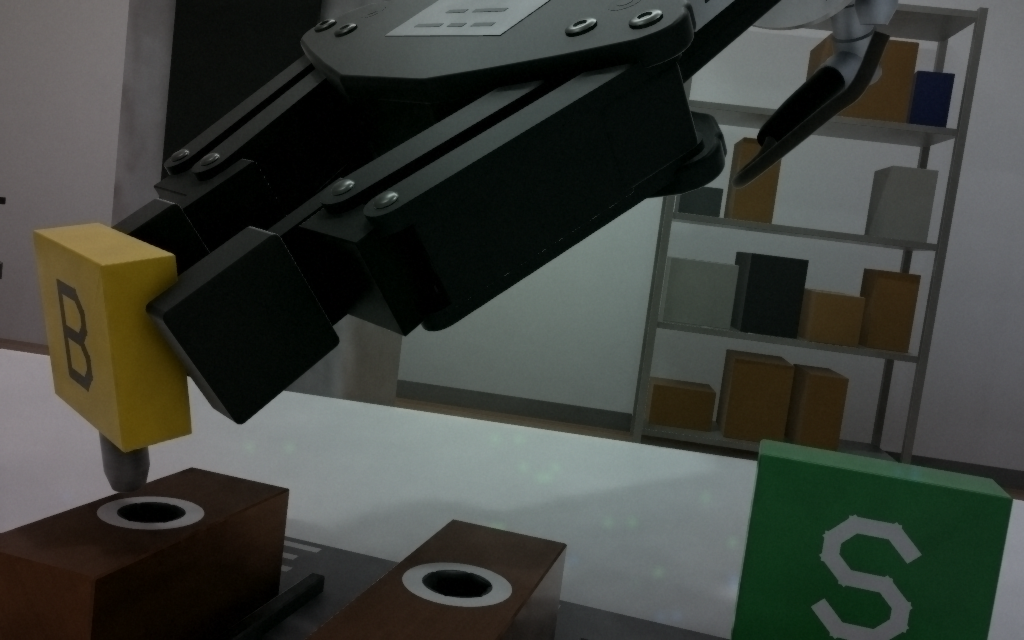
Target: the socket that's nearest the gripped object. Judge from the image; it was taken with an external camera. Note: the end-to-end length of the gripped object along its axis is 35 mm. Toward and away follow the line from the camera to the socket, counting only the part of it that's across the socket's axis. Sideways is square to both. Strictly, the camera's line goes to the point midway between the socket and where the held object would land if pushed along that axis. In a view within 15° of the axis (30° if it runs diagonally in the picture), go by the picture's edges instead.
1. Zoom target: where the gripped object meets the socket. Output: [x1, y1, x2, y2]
[0, 310, 280, 590]
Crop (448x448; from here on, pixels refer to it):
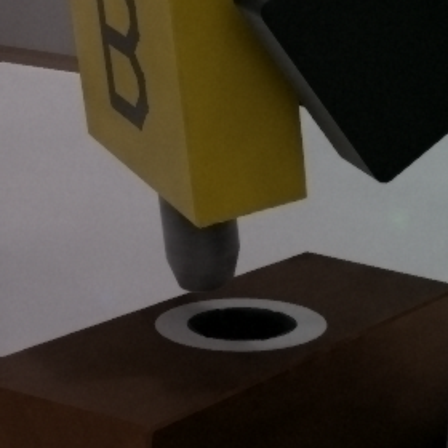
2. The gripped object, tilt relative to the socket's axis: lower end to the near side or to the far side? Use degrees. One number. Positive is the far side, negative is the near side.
8.6
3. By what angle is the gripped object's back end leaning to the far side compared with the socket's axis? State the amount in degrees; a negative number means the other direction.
-8.6
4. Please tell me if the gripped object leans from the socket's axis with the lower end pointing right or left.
Right
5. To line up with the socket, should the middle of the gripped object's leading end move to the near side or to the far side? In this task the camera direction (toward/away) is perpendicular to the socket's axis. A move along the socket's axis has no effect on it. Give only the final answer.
Near side
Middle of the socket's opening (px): x=242, y=323
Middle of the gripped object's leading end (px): x=206, y=282
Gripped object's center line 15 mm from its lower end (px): x=187, y=122
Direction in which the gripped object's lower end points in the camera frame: [-0.01, 0.96, 0.29]
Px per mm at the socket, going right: 12.3
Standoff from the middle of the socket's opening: 3.0 mm
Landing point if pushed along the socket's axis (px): x=204, y=314
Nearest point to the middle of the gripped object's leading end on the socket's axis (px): x=245, y=290
